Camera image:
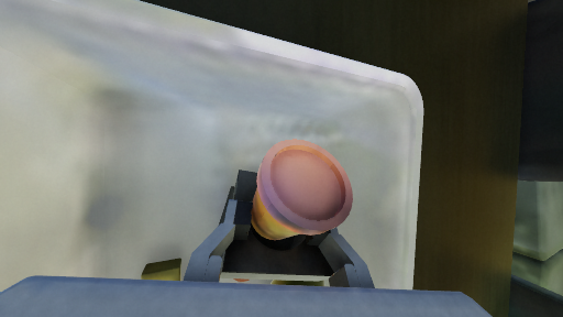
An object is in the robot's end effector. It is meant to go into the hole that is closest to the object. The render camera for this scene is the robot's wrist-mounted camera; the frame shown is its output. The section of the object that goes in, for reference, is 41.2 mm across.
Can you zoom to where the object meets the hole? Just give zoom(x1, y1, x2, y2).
zoom(190, 160, 330, 300)
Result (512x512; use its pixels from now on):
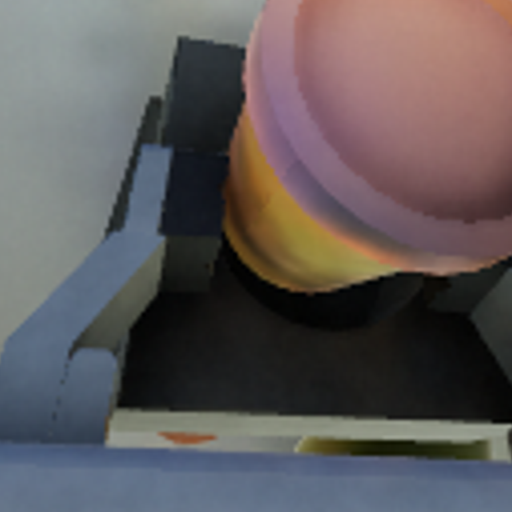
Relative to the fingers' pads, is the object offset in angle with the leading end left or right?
Left
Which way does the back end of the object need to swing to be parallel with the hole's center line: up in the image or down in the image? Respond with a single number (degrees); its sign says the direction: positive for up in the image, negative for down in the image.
1
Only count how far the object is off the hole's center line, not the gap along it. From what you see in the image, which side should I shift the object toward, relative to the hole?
The right
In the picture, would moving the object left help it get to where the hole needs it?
No
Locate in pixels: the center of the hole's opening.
(329, 201)
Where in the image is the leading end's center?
(306, 198)
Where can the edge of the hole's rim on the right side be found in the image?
(439, 213)
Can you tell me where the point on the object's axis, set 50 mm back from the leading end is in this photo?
(422, 81)
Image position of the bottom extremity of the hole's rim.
(329, 331)
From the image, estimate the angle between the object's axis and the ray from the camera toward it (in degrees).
26 degrees
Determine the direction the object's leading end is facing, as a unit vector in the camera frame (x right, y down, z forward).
[-0.35, 0.55, 0.76]
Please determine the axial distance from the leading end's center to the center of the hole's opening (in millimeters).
1.3 mm
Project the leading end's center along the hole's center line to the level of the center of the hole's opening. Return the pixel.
(304, 200)
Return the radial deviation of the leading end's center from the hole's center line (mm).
5.2 mm
